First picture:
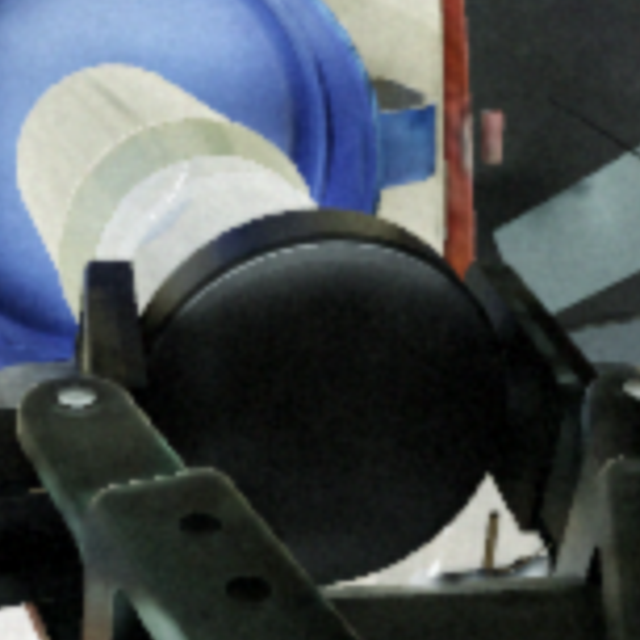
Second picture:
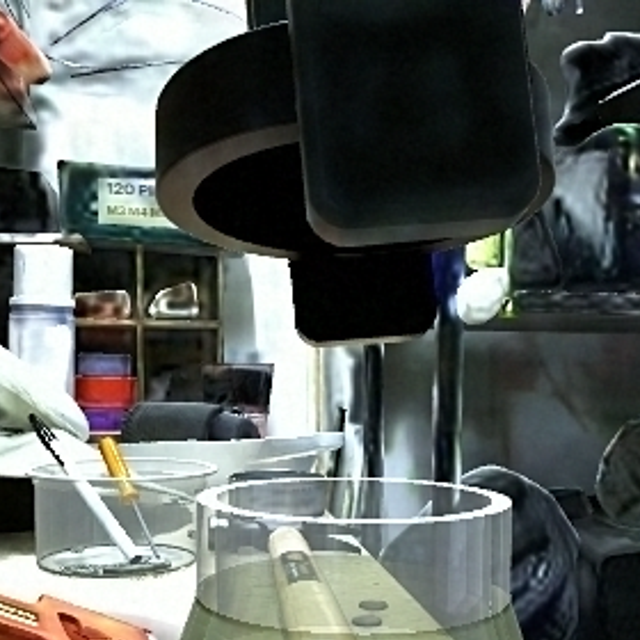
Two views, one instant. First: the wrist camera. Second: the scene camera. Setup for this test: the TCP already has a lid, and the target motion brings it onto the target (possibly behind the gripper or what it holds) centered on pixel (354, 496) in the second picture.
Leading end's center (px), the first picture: (307, 387)
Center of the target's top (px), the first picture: (229, 294)
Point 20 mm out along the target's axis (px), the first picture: (267, 338)
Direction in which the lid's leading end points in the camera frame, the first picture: [0.04, -0.31, 0.95]
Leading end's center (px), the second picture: (355, 205)
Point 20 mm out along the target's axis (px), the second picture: (356, 341)
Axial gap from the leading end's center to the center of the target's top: 37.3 mm
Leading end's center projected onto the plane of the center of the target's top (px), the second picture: (350, 496)
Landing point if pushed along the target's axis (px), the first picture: (229, 296)
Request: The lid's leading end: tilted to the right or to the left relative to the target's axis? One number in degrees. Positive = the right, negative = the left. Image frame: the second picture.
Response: 3
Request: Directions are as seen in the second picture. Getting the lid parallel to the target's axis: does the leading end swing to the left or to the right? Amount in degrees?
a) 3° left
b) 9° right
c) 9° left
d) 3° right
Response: a
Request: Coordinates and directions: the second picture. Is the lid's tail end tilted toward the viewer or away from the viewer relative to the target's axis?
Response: Away
